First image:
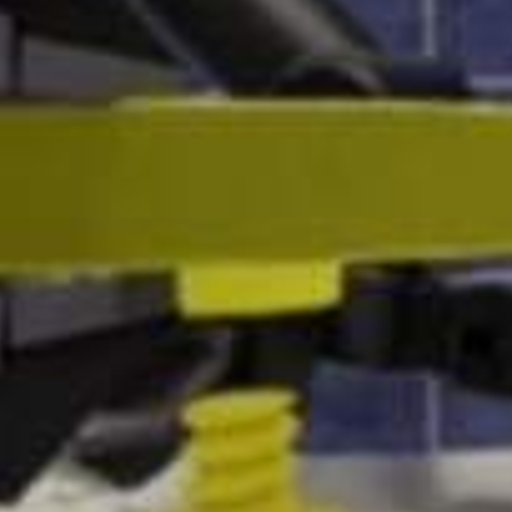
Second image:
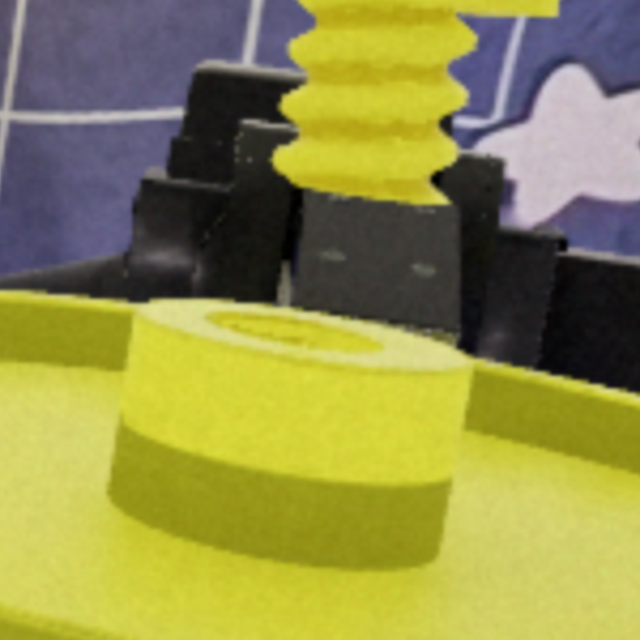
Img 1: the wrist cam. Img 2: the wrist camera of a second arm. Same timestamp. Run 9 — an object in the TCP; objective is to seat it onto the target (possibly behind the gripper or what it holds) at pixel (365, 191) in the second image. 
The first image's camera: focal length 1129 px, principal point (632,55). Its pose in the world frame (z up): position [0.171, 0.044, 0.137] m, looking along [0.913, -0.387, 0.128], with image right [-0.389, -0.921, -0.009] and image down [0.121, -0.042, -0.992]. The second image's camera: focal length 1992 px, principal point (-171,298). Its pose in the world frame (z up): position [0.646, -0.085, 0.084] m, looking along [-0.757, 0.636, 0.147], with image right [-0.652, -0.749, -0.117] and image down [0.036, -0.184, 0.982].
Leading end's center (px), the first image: (235,305)
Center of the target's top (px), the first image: (243,400)
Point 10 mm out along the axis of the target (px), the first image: (244,348)
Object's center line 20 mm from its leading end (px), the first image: (237,206)
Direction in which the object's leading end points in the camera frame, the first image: [0.02, 0.99, -0.12]
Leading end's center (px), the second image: (301,332)
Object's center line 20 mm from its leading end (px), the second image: (275,487)
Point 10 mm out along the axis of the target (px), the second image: (353,270)
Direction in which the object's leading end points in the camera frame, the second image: [0.13, -0.98, -0.16]
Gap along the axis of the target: 17.8 mm
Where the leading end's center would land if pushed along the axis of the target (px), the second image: (323,189)
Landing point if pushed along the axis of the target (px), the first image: (232,394)
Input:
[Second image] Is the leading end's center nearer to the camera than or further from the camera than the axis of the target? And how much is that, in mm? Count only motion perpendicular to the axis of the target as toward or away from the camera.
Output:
Unclear from this view: probably between 15.0 mm nearer and 5.0 mm nearer. I'd look again from closer, or from another side.
